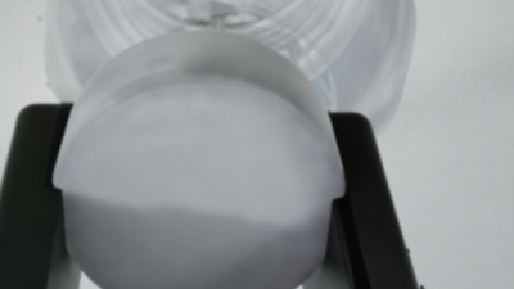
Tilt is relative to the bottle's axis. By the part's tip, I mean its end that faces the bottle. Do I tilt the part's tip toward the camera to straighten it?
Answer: No.
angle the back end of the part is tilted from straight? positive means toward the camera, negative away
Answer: -7°
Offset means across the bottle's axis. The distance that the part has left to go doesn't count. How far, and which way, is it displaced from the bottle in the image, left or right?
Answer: 4 mm left
